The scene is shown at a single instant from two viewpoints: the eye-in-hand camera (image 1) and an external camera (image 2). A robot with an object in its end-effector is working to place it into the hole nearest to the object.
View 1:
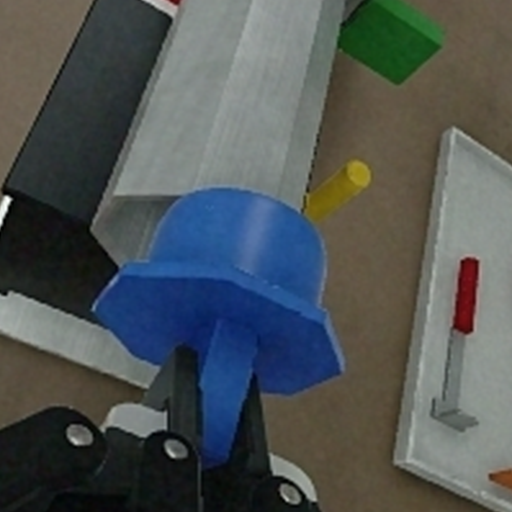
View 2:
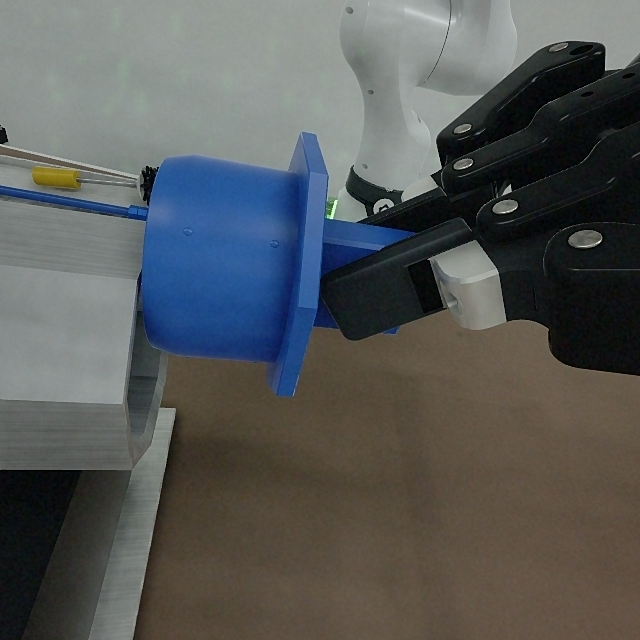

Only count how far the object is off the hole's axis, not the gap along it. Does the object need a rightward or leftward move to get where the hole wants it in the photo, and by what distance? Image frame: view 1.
Leftward, 15 mm

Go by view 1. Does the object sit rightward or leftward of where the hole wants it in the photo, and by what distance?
Rightward, 15 mm

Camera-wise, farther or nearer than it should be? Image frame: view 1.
Nearer

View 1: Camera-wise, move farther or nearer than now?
Farther

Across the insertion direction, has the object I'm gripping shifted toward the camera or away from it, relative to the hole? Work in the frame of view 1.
It has shifted toward the camera.
